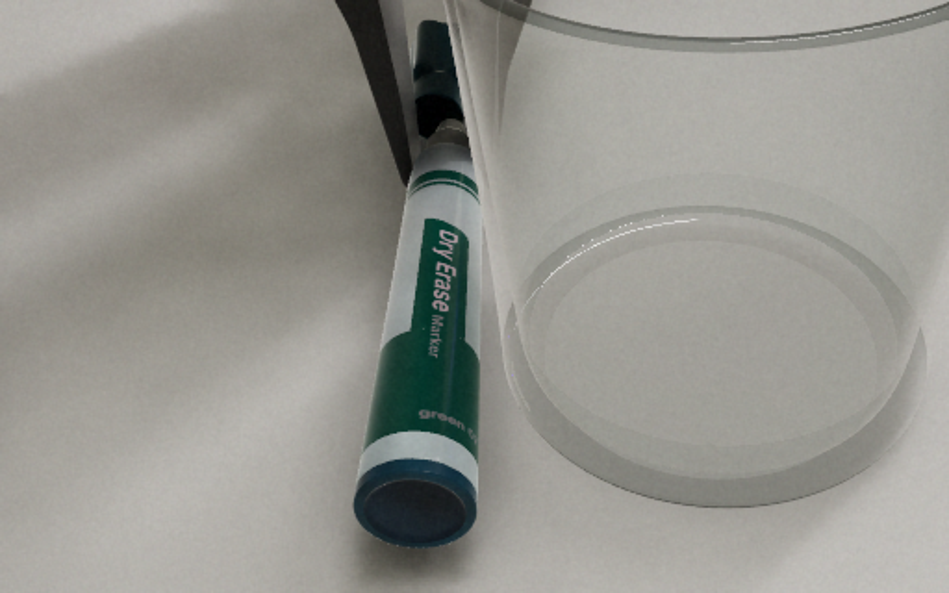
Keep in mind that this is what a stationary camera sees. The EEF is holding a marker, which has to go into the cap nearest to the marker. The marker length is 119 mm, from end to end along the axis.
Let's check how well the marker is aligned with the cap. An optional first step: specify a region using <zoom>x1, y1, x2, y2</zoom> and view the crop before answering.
<zoom>390, 40, 580, 230</zoom>
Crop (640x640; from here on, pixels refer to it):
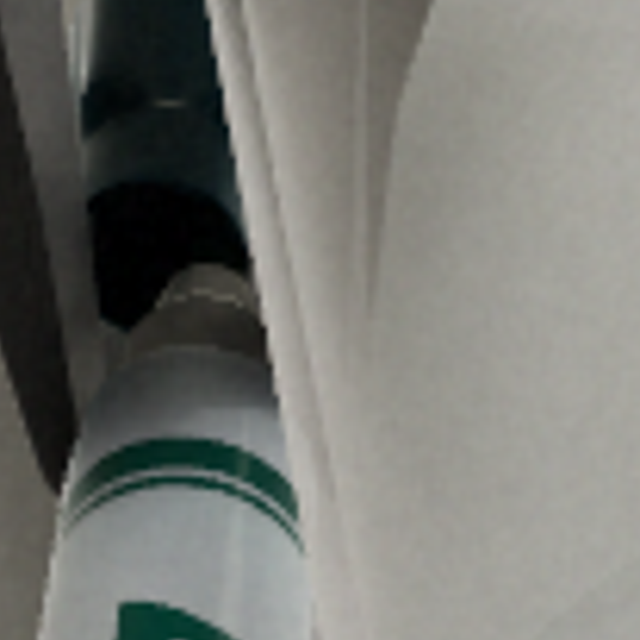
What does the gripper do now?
Tilt the marker's rear end 3 degrees away from the camera, pivoting on its leading end. Shift the marker 4 mm left and 2 mm away from the camera. Then guide it straight in.
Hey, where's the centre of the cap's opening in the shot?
(155, 261)
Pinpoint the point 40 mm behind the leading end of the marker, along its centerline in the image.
(184, 576)
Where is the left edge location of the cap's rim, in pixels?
(71, 253)
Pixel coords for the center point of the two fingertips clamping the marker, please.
(212, 492)
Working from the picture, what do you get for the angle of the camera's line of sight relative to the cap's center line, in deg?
33 degrees
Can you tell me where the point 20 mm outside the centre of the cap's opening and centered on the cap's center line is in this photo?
(139, 420)
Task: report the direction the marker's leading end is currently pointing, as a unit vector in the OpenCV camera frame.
[0.03, -0.65, 0.76]
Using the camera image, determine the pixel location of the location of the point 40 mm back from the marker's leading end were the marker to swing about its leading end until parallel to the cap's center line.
(188, 599)
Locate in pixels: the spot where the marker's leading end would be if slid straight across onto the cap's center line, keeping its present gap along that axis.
(153, 277)
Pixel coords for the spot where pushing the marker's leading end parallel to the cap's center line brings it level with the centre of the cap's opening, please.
(215, 240)
